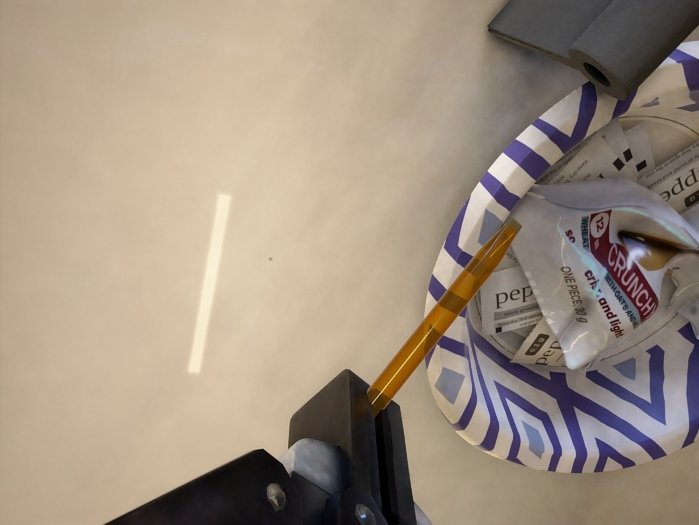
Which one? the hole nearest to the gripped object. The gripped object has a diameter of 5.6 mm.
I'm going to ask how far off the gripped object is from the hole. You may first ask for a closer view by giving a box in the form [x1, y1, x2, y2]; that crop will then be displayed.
[349, 40, 699, 390]
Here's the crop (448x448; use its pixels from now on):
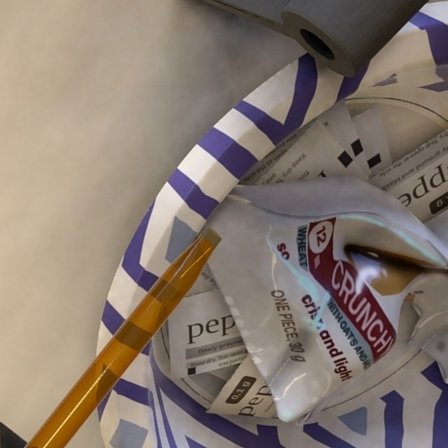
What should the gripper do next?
Swing the gripped object's tail end 5.4 deg left and 11.6 deg away from the camera, pivoting on its leading end. Move the gripped object 10.0 mm left. Then slide it straight in.
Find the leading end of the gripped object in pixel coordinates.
(215, 233)
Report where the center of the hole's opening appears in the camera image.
(317, 44)
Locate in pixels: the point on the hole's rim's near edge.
(320, 39)
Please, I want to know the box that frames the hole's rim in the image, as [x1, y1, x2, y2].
[299, 28, 335, 60]
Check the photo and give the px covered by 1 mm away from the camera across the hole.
1.6
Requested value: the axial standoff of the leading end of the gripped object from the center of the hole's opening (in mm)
34.6 mm
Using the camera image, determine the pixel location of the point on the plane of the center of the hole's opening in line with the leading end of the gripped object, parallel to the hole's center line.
(362, 83)
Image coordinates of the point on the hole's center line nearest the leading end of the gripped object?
(173, 195)
